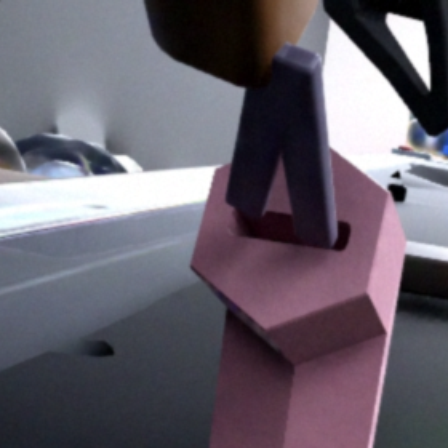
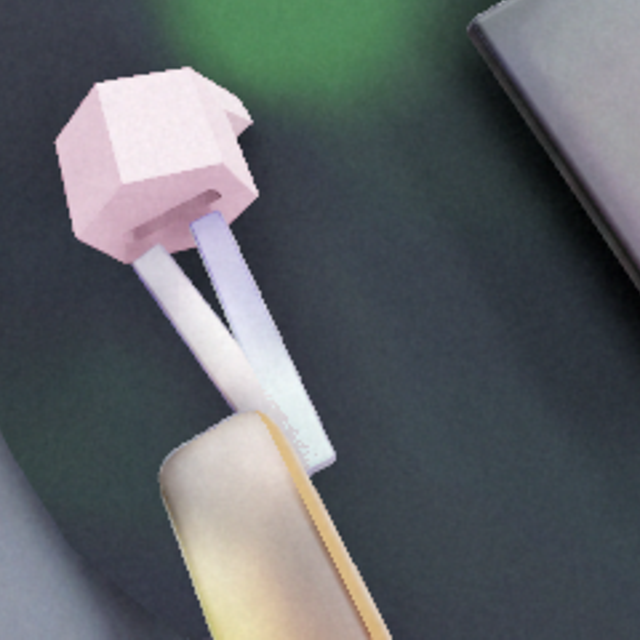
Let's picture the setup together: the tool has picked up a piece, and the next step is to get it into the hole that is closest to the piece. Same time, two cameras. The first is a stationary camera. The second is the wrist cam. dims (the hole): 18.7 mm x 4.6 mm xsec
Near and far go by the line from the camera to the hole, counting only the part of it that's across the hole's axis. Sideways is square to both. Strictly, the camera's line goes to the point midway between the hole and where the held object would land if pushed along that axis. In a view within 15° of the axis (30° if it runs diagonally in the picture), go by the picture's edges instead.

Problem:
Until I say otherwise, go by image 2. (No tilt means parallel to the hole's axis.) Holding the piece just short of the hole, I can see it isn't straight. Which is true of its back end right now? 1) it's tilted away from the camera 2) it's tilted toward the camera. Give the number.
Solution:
2
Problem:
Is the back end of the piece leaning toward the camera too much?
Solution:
Yes
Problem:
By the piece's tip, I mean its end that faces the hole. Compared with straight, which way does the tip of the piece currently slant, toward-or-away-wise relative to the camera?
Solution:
Away from the camera
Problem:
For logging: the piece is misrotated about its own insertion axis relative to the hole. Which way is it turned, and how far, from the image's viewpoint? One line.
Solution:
clockwise 11 degrees
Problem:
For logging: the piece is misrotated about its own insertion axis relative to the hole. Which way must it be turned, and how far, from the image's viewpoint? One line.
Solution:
counterclockwise 11 degrees
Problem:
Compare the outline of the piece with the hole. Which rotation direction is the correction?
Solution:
Counterclockwise
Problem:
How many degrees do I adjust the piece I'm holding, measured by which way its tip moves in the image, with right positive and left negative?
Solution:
8°
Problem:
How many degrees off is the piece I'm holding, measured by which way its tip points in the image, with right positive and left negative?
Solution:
-8°
